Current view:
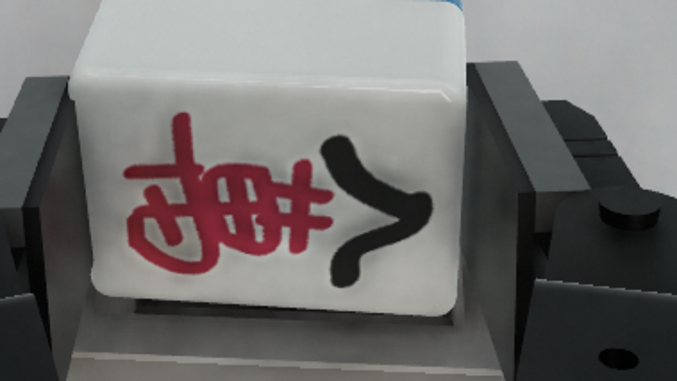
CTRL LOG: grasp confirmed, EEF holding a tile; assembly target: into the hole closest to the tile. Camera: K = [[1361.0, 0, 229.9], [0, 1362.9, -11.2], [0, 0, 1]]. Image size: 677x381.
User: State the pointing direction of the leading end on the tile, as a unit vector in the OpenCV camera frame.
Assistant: [0.04, 0.87, 0.49]
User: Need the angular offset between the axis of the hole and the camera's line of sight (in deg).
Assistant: 50°
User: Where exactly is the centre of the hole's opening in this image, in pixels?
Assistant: (282, 256)
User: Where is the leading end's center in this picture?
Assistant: (279, 251)
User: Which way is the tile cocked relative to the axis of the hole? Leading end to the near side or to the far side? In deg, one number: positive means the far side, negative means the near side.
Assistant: +1
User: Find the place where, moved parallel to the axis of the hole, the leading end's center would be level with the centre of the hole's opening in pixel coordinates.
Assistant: (279, 264)
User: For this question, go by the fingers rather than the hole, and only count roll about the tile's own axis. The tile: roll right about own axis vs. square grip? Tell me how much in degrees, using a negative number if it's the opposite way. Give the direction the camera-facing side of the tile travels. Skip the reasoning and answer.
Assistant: -7
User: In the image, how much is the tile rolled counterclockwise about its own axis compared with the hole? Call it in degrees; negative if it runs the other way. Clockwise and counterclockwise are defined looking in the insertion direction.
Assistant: -1
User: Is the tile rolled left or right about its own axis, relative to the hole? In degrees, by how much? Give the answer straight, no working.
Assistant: left, 1°
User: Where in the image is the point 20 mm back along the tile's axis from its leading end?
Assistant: (274, 118)
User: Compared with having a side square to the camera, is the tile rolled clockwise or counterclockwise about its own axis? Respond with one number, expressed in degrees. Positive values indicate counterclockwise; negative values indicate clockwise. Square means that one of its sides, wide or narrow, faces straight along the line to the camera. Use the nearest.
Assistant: -7
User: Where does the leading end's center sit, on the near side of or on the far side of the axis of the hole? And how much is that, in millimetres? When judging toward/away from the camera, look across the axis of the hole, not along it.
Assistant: near side, 2 mm
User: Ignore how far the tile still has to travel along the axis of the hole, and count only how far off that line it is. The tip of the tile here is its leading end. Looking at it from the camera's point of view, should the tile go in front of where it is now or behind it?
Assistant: behind
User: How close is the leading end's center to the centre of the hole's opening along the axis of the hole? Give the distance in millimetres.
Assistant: 2 mm
